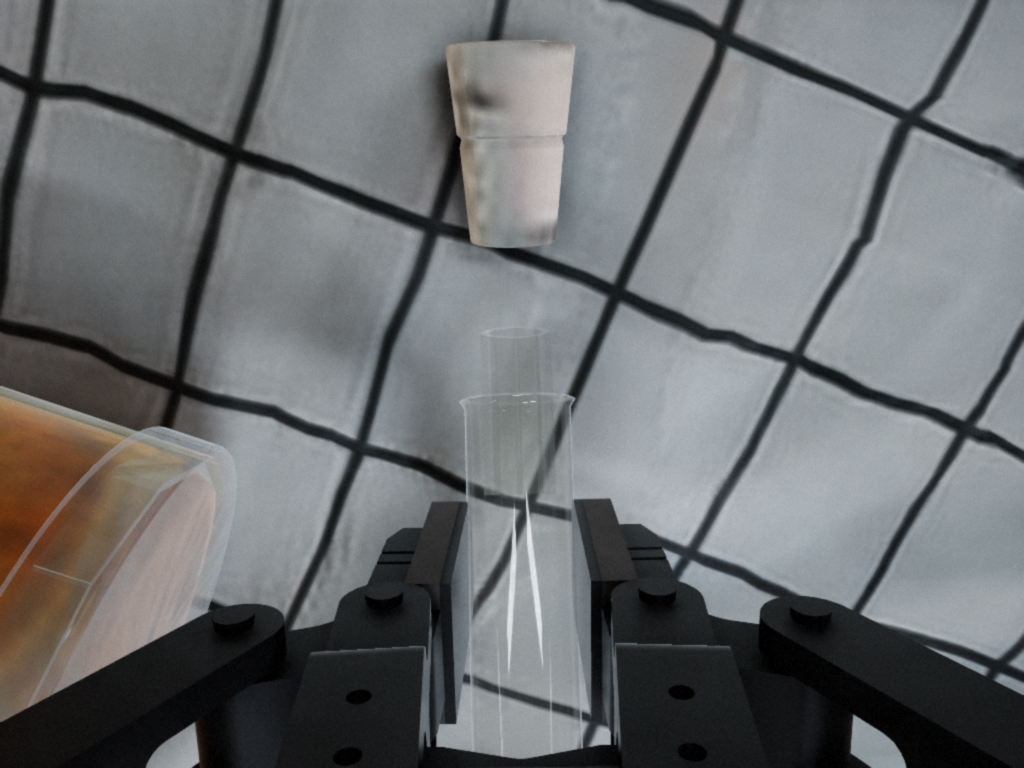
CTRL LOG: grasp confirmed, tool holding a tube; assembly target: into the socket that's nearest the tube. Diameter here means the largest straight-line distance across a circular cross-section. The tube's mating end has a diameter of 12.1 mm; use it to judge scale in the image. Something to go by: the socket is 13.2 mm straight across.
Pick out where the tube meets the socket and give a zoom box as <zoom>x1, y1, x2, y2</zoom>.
<zoom>210, 190, 700, 680</zoom>
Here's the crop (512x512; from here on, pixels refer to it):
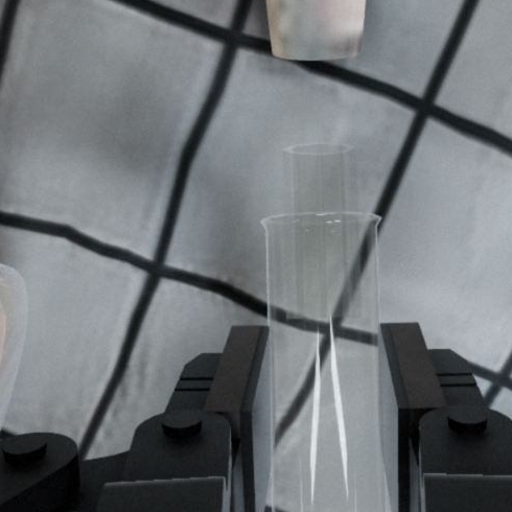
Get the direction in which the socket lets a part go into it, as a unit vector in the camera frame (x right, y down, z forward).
[-0.02, -0.95, -0.30]
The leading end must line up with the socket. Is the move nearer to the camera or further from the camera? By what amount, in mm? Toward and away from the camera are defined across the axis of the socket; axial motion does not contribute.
Nearer, 2.2 mm
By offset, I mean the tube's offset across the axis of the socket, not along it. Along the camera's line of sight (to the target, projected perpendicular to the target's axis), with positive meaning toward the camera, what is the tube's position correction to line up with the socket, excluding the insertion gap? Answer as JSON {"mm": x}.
{"mm": 2.2}
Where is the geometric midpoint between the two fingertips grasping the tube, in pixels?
(326, 392)
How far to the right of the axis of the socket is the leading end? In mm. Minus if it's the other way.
+0.2
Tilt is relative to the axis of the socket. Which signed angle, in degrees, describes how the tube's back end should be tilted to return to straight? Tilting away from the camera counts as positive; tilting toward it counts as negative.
+24°
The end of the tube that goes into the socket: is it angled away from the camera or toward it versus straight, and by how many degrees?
Away from the camera, 24°
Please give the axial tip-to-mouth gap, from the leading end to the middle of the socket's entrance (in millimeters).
16.8 mm
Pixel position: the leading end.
(319, 148)
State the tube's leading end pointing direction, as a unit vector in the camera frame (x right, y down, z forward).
[-0.03, -0.99, 0.11]
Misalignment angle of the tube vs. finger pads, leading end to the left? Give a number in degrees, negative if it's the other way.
+1
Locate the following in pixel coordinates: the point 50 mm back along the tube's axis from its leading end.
(327, 440)
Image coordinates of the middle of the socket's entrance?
(316, 54)
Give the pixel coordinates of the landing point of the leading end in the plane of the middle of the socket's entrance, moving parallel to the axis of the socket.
(317, 52)
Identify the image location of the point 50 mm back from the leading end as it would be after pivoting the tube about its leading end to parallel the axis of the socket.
(322, 401)
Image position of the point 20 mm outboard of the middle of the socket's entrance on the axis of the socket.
(318, 169)
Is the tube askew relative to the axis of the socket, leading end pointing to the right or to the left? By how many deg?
Left, 1°
